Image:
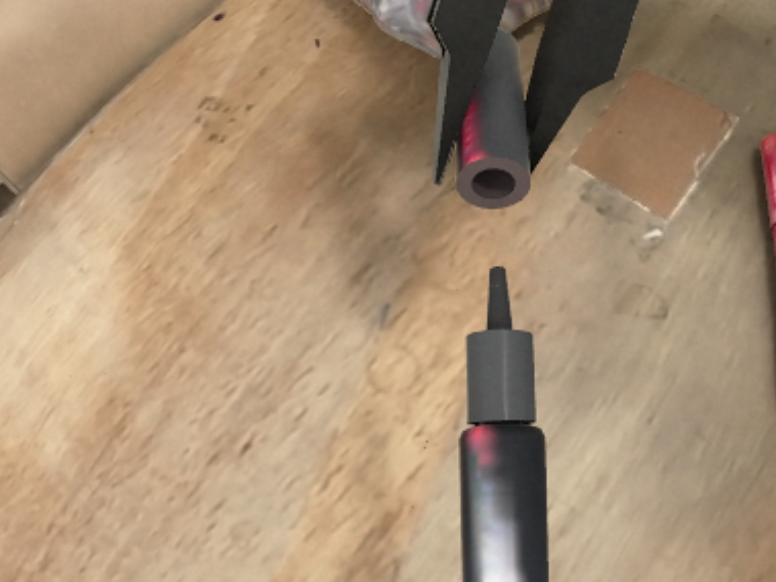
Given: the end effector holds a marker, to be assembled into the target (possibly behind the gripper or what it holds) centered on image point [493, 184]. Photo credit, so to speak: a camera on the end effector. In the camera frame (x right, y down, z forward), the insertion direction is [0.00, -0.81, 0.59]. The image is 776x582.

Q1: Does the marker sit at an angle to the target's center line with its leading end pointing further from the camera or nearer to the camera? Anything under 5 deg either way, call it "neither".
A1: Nearer

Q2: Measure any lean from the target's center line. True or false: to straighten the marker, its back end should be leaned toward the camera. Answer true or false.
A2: true

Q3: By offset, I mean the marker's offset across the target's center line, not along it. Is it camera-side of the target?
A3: Yes.

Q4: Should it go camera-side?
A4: No.

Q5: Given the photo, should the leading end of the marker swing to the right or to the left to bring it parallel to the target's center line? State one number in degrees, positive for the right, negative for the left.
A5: 0
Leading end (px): (497, 268)
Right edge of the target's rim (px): (515, 183)
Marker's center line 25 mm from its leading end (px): (501, 409)
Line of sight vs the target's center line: 46 deg
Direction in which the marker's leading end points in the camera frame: [-0.02, -0.95, 0.30]

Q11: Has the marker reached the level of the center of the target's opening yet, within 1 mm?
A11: No
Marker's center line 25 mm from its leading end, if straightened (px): (500, 395)
